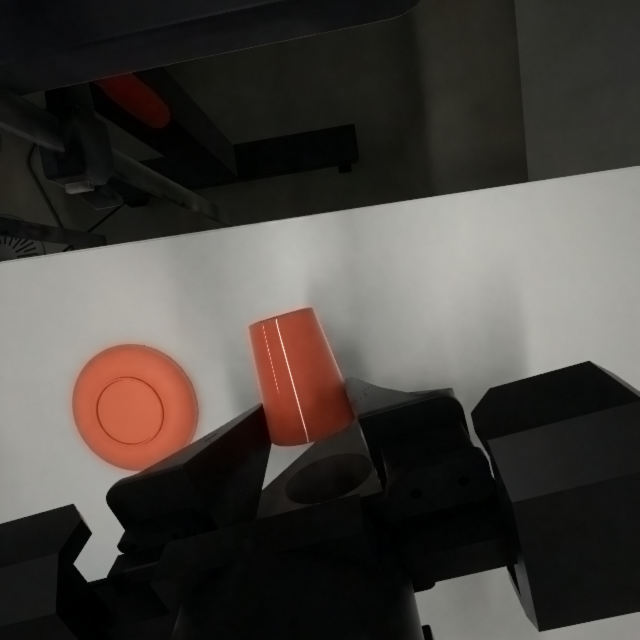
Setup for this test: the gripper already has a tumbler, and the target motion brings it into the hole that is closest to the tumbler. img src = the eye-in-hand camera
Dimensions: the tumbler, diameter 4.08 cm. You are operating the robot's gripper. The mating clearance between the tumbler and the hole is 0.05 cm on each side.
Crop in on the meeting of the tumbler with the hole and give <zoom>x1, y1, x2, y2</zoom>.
<zoom>180, 270, 440, 530</zoom>
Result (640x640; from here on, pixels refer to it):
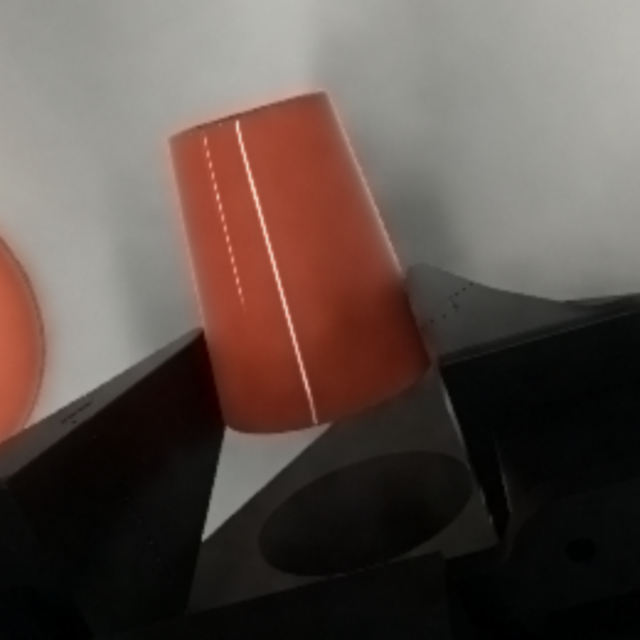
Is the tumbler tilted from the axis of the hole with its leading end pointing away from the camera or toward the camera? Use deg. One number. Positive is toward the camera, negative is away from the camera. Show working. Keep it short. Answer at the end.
If it were straight, the tumbler would be seen about 72° from end-on
It's seen about 73° from end-on
Its rear end leans 73 - 72 = 1° away from the camera, so its leading end points toward the camera
=> 1
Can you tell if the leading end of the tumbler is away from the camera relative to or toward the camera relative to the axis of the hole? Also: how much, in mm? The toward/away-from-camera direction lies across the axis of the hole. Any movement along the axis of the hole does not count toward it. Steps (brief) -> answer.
Leading end at (329, 384), hole at (365, 507)
Gap along the axis ≈ 23.7 mm
Pushed straight in, it lands at (365, 501)
Its miss has a component of 5.7 px away from the camera
Scale that way ≈ 2.42 px/mm
Offset = 5.7 / 2.42 = 2.4 mm
=> Away, 2.4 mm
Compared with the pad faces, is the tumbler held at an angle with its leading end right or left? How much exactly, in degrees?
Left, 1°
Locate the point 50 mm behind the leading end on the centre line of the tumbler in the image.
(251, 128)
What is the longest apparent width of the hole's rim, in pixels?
227 px
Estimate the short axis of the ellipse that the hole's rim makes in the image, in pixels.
103 px
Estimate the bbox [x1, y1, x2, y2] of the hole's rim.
[258, 451, 473, 575]
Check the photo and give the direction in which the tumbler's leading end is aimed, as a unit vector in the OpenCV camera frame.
[0.28, 0.96, 0.06]
